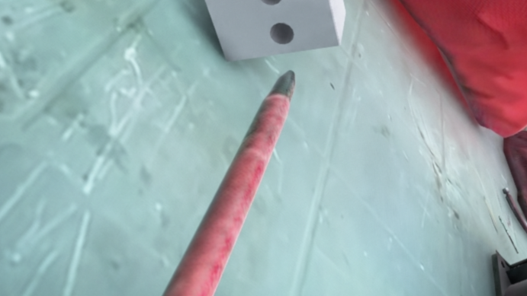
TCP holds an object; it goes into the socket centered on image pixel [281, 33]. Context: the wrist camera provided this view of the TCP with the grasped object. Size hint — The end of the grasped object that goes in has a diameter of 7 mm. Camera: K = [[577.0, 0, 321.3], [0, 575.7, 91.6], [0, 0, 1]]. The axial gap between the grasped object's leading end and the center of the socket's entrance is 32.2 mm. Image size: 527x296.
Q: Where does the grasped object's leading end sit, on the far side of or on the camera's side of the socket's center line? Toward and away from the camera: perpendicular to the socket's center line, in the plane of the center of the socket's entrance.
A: camera's side
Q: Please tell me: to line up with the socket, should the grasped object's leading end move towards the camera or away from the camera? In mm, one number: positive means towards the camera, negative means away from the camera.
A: -4.7
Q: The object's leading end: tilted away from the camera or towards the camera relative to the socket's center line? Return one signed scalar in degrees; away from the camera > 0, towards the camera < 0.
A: 5
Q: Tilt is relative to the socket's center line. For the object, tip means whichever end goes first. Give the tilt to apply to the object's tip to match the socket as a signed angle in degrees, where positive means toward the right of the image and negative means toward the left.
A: -4°
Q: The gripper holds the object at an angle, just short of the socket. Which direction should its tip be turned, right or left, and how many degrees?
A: Left, 4 degrees
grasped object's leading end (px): (290, 74)
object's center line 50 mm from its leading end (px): (251, 157)
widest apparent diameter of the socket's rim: 24 px
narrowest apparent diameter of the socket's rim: 21 px
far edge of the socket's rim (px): (278, 43)
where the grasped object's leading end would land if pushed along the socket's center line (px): (303, 29)
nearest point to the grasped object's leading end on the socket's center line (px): (266, 78)
